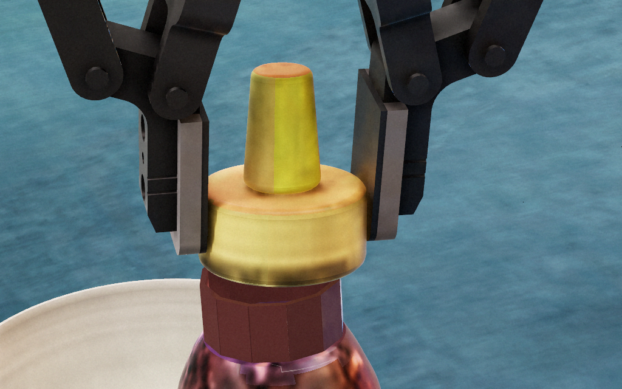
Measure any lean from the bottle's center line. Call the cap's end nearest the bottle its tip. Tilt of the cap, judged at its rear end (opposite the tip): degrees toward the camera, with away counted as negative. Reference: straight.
-5°

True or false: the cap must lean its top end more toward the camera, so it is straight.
True

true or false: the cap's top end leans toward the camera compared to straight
false

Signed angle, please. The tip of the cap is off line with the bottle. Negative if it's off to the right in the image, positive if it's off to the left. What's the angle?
4°

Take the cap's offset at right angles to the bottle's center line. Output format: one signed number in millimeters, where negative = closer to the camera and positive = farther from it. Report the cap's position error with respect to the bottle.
-2.9

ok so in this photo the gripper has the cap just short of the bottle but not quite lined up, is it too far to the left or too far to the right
too far to the right
